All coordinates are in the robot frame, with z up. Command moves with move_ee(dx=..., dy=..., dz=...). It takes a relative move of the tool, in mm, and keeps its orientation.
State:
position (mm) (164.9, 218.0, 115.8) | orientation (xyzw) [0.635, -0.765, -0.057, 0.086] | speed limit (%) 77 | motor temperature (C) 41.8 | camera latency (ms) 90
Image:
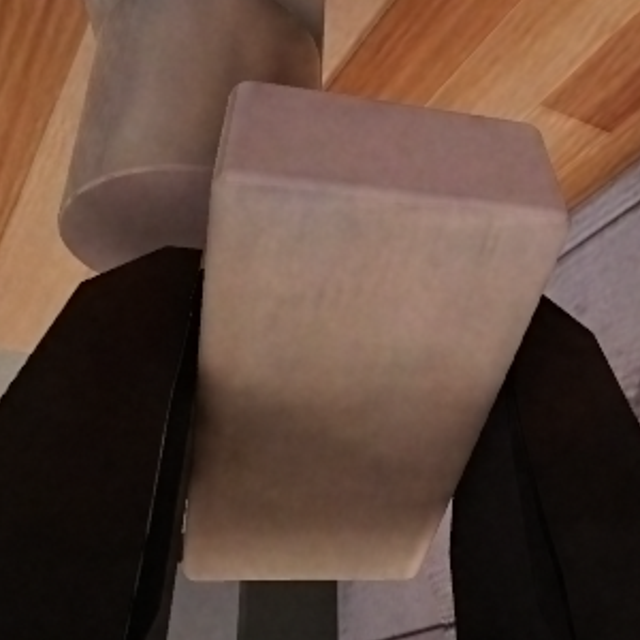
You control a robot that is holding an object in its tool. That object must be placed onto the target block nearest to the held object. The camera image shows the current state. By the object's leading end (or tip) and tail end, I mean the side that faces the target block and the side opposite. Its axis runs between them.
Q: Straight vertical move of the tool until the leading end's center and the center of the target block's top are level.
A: move_ee(dx=0.0, dy=0.0, dz=-10.7)
